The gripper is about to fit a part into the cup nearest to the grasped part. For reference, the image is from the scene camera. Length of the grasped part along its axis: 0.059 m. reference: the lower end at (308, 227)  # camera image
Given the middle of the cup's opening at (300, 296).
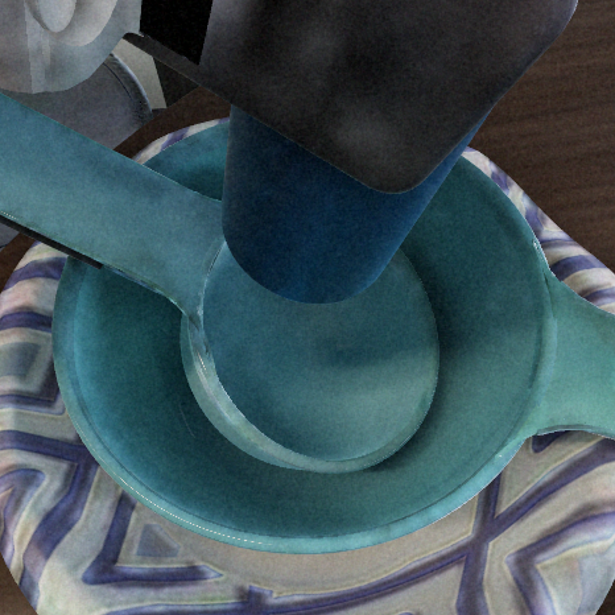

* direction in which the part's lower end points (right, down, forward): [-0.17, 0.28, 0.95]
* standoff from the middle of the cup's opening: 7.3 mm
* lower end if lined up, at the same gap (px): (300, 273)
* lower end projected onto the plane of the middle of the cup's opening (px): (307, 253)
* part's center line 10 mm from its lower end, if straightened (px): (309, 184)
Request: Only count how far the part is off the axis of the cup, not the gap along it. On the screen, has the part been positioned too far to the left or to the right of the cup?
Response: It has been positioned too far to the right.
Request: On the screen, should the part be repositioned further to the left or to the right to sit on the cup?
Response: It should be repositioned further to the left.
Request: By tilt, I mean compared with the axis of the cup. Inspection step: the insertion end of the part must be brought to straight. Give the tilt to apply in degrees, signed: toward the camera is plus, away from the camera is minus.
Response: 2.5°
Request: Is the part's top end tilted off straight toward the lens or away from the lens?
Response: Toward the lens, 2.5 degrees.
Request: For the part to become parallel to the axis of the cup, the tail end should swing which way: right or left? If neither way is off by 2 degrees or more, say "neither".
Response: left
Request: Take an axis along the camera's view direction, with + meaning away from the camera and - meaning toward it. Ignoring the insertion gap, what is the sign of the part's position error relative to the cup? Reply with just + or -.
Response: +
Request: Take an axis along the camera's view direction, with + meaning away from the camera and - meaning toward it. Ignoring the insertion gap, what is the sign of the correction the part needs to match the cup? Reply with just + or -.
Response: -
